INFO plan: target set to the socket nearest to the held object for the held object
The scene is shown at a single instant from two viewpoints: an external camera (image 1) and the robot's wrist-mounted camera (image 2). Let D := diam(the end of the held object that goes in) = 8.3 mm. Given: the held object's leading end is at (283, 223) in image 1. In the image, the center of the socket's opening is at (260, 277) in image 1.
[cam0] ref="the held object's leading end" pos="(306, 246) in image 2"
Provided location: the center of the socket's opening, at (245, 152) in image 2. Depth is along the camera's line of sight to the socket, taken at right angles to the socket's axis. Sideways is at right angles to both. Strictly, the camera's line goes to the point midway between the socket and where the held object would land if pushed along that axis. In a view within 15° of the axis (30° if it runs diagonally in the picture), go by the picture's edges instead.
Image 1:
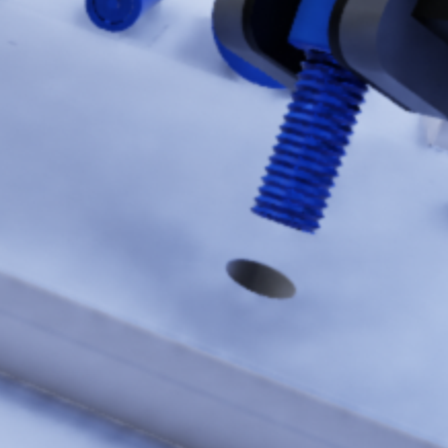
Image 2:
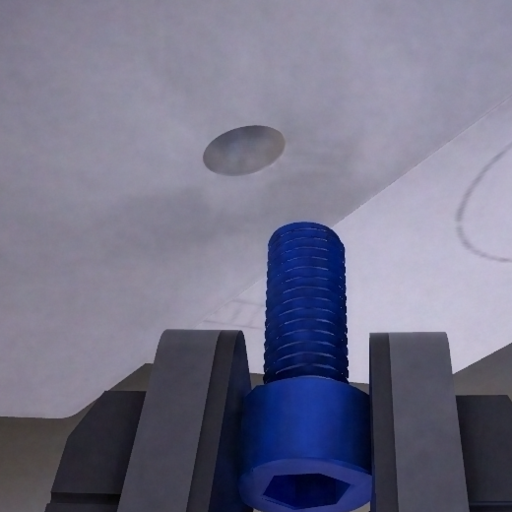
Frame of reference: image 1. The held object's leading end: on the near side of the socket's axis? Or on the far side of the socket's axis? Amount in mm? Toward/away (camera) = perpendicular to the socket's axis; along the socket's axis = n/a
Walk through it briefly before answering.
Image 1: leading end at (283, 223), socket at (260, 277)
Image 2: leading end at (306, 246), socket at (245, 152)
Let g be the gap along the axis, d the offset away from image 1's camera, and s the offset to the right in image 1
s ≈ 0.0 mm
In image 1 it looks 7.0 mm out along the axis: 0.91 g + 0.42 d = 7.0
In image 2 it looks 11.4 mm out along the axis: 0.83 g - 0.44 d - 0.34 s = 11.4
Solving: g = 10.5 mm, d = -6.1 mm
Final answer: 6.1 mm to the near side
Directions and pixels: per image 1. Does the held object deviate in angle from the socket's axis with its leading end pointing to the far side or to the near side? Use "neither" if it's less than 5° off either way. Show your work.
If it were straight, the held object would be seen about 68° from end-on
It's seen about 87° from end-on
Its tail end leans 87 - 68 = 19° to the far side, so its leading end points to the near side
Final answer: near side
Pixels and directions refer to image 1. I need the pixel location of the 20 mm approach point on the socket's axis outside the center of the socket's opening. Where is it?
(317, 136)
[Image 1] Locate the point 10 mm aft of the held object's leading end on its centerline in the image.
(312, 142)
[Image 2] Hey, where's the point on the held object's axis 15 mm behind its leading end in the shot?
(307, 363)
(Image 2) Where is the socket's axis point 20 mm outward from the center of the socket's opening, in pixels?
(288, 316)
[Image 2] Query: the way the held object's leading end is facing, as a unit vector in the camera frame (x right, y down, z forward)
[-0.01, -0.78, 0.63]
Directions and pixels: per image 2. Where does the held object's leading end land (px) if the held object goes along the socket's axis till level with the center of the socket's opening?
(283, 167)
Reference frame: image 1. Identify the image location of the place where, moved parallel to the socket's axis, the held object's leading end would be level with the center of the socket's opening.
(253, 297)
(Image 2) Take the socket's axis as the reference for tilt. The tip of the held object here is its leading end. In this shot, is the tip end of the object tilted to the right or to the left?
It's tilted to the right.
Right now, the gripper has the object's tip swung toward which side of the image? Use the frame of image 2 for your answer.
Right
